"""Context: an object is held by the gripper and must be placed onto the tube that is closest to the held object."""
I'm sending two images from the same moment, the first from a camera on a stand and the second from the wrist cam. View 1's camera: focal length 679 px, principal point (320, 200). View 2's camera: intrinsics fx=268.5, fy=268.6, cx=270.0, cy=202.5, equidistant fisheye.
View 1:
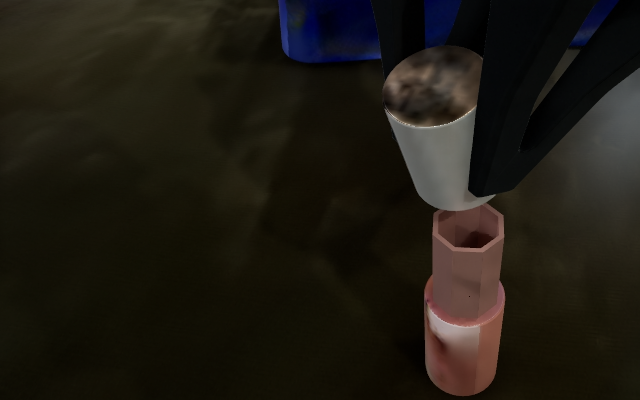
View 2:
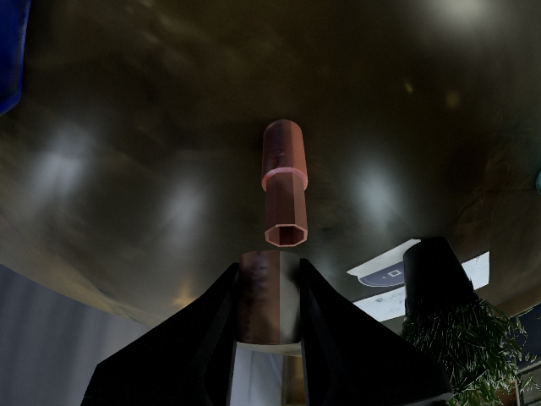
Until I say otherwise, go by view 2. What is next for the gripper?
Tilt the object's tail end 14 degrees toward the camera, pivoting on its leading end. Shift the object 7.5 mm right and 3.4 mm away from the camera. Then slide it straight on.
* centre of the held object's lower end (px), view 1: (460, 172)
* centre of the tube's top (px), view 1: (468, 224)
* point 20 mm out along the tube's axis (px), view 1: (471, 174)
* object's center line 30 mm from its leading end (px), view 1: (439, 100)
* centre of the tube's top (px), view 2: (286, 236)
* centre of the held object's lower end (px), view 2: (269, 257)
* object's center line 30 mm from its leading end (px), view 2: (268, 328)
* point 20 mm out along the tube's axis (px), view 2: (287, 276)
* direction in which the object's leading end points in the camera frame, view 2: [0.01, -0.91, 0.41]
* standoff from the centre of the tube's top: 12.8 mm
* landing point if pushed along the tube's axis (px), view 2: (269, 232)
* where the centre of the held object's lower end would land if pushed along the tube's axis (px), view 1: (459, 204)
